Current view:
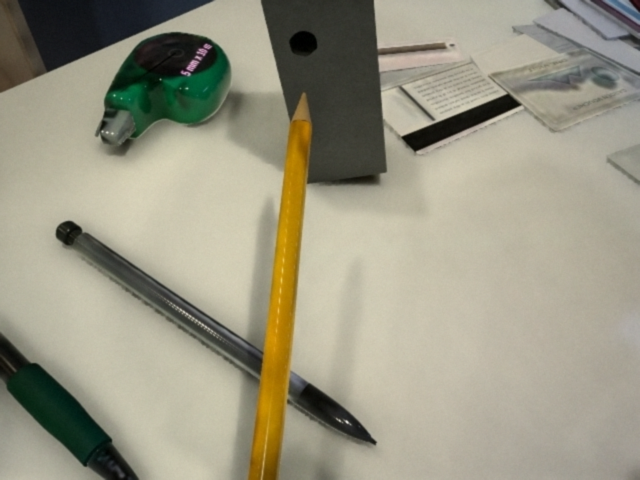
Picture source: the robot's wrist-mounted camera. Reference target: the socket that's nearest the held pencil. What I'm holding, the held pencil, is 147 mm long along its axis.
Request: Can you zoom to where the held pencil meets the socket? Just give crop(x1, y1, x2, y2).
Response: crop(190, 10, 380, 200)
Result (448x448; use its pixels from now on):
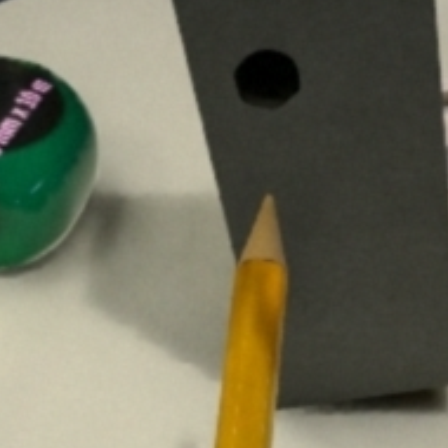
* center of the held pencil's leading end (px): (269, 195)
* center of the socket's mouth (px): (267, 80)
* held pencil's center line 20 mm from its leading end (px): (257, 310)
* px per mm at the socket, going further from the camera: 5.9
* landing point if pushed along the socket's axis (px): (263, 91)

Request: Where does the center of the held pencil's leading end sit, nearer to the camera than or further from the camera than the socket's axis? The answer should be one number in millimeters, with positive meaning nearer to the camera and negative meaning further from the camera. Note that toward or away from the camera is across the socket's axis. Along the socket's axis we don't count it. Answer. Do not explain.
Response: -1.8

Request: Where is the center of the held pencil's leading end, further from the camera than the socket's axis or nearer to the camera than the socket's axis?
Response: further

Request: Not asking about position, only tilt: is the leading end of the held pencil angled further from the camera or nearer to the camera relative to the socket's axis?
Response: nearer

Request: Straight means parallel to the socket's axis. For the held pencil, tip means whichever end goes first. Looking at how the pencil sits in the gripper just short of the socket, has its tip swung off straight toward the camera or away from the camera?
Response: Its tip has swung 13° toward the camera.

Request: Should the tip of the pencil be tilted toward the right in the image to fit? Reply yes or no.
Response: no

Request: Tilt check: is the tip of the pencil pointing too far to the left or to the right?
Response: right
